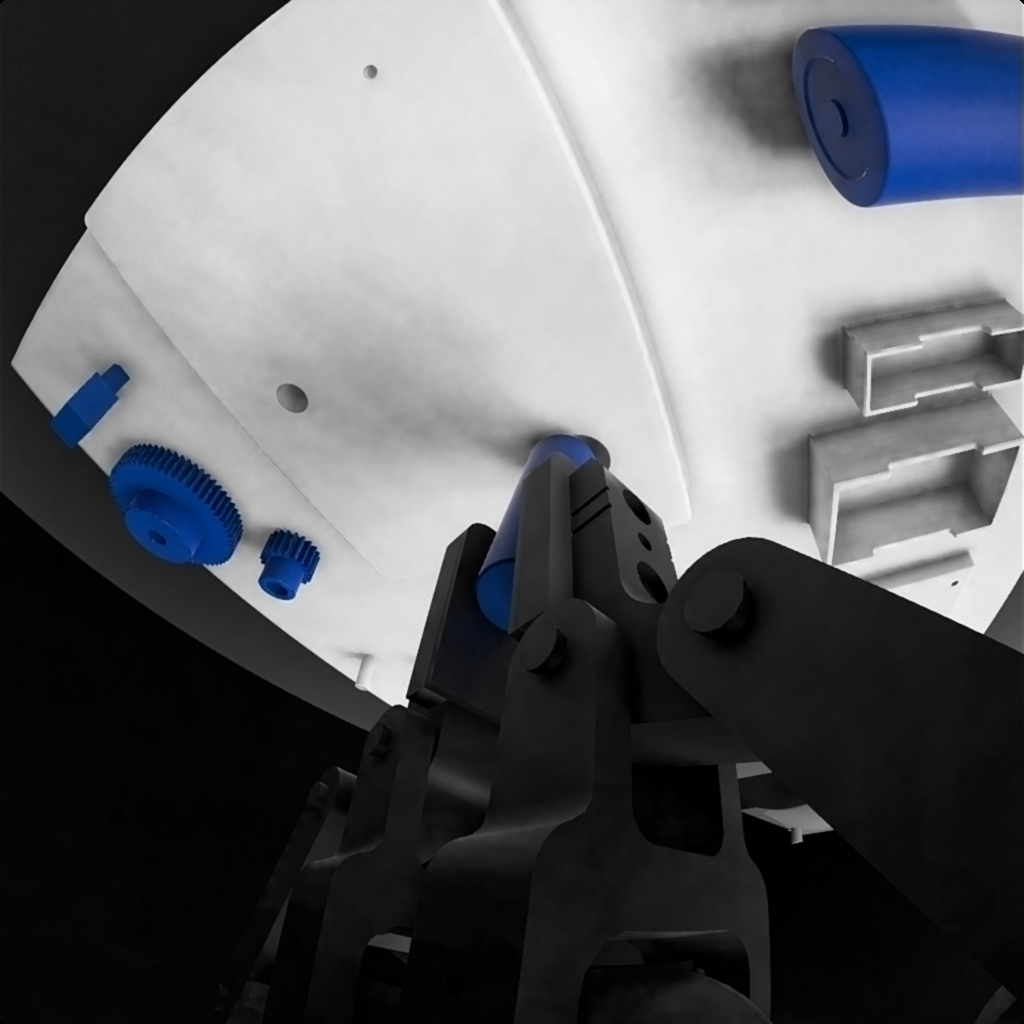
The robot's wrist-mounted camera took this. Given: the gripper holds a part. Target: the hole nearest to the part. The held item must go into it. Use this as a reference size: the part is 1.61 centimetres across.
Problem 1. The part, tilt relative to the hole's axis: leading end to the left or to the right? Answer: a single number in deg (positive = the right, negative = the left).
5

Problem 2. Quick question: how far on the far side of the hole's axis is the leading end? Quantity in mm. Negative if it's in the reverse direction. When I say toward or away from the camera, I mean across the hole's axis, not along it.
-1.8

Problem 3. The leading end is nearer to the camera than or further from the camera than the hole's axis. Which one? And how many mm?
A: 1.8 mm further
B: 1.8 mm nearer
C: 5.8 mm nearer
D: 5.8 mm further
B

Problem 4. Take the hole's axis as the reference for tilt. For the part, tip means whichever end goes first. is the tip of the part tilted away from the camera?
yes

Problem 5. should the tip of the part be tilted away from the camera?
no

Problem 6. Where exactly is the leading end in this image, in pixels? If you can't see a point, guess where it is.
(562, 465)

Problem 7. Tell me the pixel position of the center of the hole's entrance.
(575, 461)

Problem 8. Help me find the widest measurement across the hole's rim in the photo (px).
68 px

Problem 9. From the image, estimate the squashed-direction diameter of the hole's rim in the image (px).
51 px

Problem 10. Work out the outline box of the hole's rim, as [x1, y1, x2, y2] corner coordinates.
[541, 434, 609, 486]

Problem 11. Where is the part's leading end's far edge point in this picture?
(560, 494)

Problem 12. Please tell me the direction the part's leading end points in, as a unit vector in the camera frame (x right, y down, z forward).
[0.21, -0.51, 0.84]

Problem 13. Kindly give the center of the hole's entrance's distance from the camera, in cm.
12.2 cm

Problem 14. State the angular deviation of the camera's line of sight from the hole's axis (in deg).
42 deg

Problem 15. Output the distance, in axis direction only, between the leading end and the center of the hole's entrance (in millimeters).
3.4 mm

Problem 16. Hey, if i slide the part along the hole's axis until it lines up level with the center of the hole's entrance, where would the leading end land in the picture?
(563, 455)
